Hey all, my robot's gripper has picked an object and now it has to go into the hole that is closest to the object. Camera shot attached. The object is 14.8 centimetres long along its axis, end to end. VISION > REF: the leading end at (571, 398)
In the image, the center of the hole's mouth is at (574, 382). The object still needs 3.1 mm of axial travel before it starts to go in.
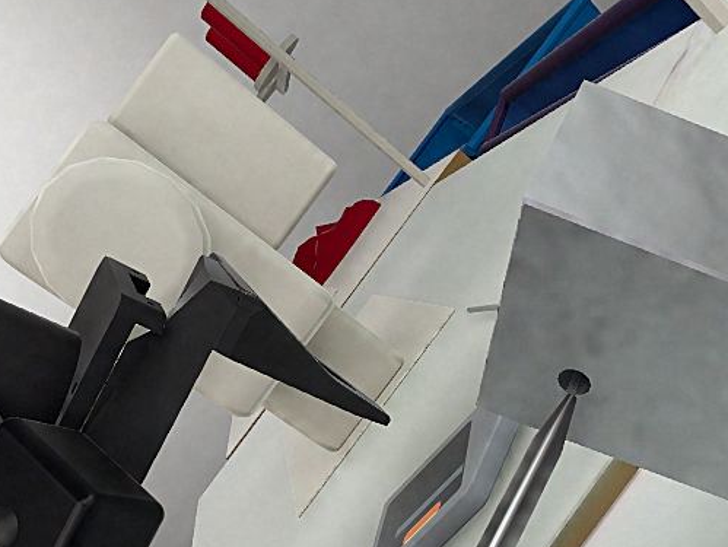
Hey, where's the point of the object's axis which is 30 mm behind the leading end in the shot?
(500, 539)
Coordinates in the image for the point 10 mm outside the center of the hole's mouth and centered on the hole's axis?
(556, 427)
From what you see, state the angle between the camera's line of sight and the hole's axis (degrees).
46 degrees
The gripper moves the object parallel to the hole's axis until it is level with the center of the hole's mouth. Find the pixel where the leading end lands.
(576, 384)
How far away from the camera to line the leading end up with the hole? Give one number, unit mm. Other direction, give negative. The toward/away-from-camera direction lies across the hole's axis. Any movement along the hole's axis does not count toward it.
0
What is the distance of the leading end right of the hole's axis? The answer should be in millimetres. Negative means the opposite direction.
0
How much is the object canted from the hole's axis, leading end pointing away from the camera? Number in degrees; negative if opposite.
3
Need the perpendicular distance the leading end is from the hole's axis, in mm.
1 mm
